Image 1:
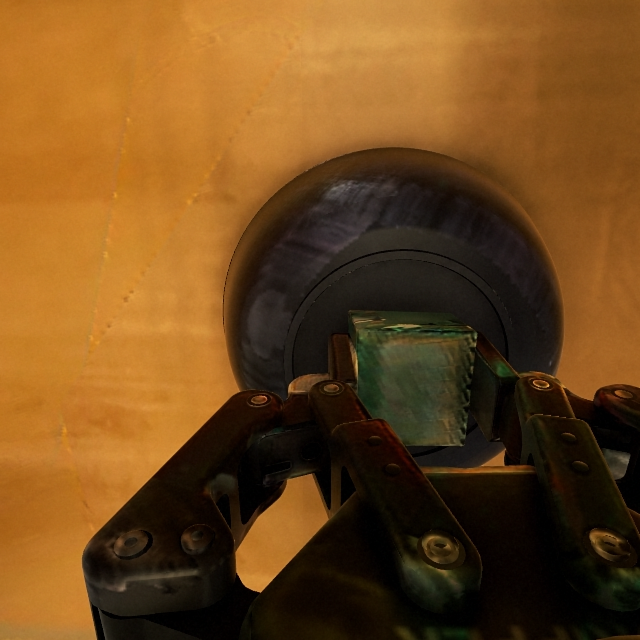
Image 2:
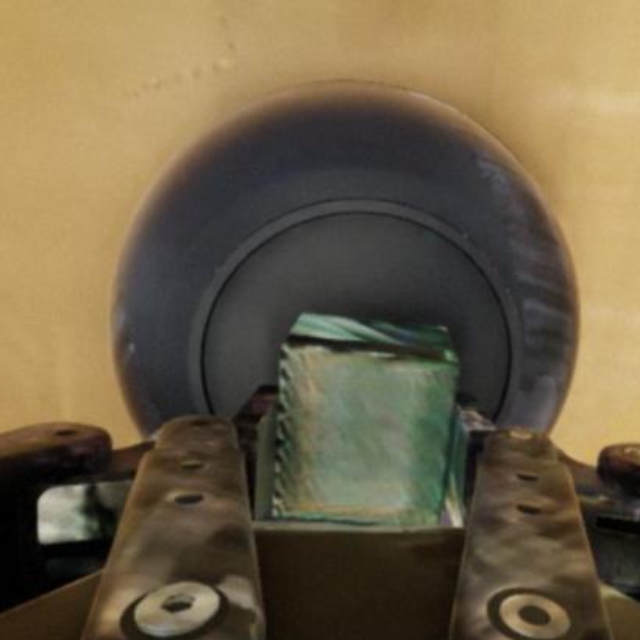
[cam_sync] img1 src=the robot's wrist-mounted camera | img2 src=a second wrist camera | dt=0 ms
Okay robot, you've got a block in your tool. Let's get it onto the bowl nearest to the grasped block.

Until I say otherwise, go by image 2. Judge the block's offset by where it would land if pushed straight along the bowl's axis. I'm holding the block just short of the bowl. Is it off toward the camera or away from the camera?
It's off away from the camera.
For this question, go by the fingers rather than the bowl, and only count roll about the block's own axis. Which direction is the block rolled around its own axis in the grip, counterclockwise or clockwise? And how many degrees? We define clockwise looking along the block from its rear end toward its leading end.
Clockwise, 2°
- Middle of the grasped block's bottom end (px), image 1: (396, 362)
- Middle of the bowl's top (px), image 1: (395, 364)
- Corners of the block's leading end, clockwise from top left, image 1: (348, 309), (451, 311), (441, 411), (344, 410)
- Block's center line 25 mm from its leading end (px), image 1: (409, 388)
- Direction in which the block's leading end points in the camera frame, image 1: [-0.02, -0.26, 0.97]
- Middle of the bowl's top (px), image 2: (366, 365)
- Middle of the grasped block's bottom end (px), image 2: (369, 393)
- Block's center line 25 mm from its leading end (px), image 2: (366, 432)
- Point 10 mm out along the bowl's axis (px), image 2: (368, 376)
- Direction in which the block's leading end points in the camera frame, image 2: [-0.07, -0.27, 0.96]
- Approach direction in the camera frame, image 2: [-0.15, -0.25, 0.96]
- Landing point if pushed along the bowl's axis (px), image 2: (367, 382)
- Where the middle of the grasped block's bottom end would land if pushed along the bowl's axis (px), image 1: (394, 352)
